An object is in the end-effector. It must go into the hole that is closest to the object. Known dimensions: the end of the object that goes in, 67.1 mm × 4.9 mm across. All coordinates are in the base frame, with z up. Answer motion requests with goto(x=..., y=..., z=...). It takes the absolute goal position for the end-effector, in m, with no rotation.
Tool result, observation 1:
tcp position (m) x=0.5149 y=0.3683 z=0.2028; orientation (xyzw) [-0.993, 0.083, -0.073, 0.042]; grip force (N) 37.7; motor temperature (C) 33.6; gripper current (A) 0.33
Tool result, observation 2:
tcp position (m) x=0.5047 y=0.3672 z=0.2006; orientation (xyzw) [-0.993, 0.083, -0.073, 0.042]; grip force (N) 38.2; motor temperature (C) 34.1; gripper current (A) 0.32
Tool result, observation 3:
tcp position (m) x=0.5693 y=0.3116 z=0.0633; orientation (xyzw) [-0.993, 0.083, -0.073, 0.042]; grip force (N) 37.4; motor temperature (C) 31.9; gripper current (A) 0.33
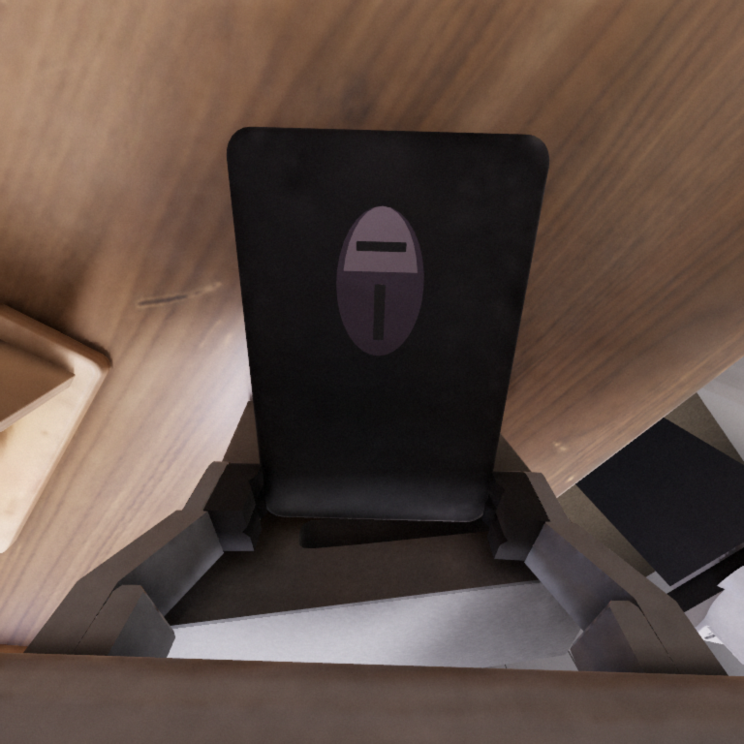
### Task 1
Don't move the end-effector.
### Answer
goto(x=0.5693, y=0.3116, z=0.0633)
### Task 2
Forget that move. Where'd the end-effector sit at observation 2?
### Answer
x=0.5047 y=0.3672 z=0.2006
